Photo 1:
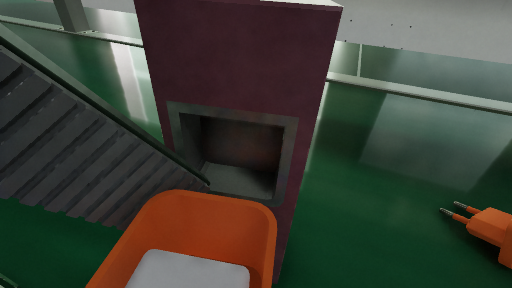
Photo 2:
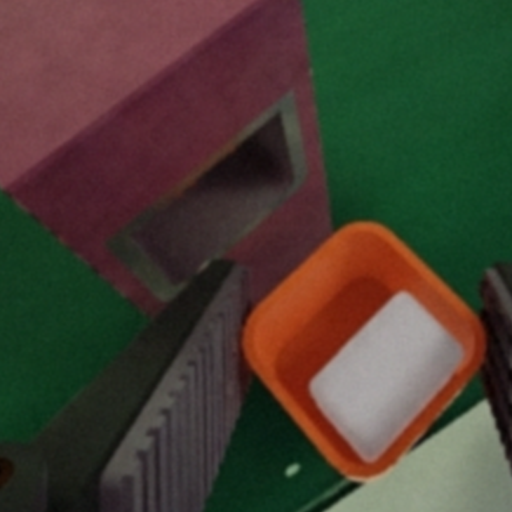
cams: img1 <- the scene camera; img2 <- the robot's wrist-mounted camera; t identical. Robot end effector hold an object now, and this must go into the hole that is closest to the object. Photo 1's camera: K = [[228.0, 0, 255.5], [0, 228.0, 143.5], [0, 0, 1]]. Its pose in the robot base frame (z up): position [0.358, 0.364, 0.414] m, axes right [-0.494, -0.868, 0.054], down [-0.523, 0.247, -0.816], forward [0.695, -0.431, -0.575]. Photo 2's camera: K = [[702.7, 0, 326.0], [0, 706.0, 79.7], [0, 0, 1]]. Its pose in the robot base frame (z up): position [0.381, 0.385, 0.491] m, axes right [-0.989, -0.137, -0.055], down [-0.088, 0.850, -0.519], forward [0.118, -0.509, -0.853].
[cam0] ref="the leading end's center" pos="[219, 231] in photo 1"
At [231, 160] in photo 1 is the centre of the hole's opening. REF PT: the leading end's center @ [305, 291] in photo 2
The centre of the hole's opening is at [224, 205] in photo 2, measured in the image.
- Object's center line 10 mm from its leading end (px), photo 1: [208, 264]
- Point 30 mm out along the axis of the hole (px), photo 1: [199, 238]
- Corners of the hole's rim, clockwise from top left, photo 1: [178, 112], [285, 126], [274, 200], [190, 186]
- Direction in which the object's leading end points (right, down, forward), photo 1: [0.16, -0.57, 0.81]
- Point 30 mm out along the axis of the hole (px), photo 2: [329, 321]
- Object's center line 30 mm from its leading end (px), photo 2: [417, 414]
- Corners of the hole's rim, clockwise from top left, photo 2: [128, 235], [279, 110], [296, 183], [175, 289]
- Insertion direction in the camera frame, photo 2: [-0.68, -0.60, 0.41]
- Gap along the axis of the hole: 20.4 mm
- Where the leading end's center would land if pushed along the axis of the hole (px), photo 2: [239, 219]
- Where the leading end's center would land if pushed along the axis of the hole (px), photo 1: [235, 183]

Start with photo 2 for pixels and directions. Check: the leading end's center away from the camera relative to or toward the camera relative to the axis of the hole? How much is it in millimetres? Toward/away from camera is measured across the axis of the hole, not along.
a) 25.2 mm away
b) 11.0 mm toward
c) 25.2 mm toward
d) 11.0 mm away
d

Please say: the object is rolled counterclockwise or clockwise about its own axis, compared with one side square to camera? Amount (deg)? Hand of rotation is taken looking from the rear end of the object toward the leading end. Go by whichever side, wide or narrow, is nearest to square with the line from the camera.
Clockwise, 6°

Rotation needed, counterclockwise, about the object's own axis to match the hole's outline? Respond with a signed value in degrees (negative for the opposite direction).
-1

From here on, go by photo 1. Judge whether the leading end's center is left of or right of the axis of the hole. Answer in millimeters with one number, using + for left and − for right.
-4.4

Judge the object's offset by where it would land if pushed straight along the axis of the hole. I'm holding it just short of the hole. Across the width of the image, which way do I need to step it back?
To the left.
